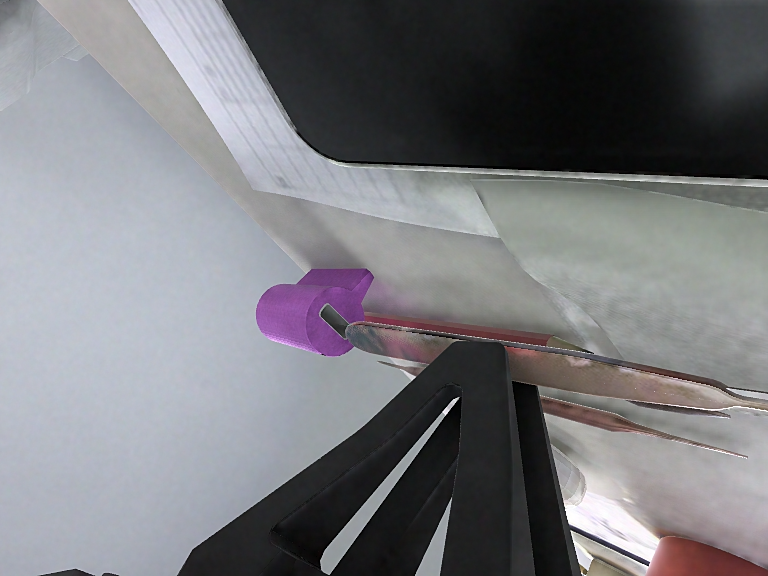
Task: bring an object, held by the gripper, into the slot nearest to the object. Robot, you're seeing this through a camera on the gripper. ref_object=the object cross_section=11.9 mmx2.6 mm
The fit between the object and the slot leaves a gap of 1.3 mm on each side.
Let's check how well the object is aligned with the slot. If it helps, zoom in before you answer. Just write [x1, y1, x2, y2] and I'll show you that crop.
[290, 260, 440, 410]
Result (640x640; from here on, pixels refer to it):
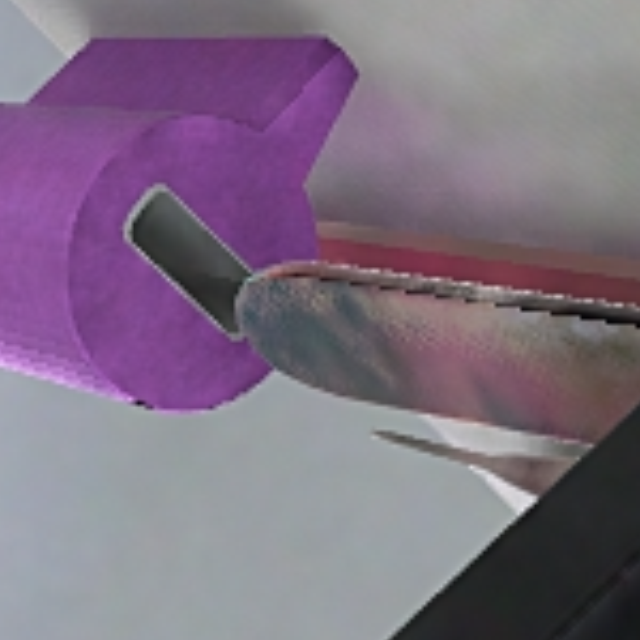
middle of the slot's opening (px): (198, 263)
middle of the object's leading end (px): (245, 317)
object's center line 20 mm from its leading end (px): (417, 346)
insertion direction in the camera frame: [-0.62, -0.03, 0.78]
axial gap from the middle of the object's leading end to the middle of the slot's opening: 2.4 mm
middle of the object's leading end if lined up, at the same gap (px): (214, 266)
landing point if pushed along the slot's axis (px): (229, 314)
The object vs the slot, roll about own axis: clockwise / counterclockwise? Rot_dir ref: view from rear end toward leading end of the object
clockwise
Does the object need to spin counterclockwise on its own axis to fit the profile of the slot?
yes
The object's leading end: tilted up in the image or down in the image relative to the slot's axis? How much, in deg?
1° down
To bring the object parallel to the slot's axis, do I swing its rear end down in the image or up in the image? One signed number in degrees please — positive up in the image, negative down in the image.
-1
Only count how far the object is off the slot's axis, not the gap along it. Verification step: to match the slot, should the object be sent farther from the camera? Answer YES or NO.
NO
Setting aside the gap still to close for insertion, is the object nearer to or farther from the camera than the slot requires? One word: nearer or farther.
farther
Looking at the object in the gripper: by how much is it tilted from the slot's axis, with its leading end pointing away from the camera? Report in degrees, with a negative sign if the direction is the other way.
-7
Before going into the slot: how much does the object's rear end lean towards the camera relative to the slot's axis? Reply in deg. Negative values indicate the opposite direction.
-7
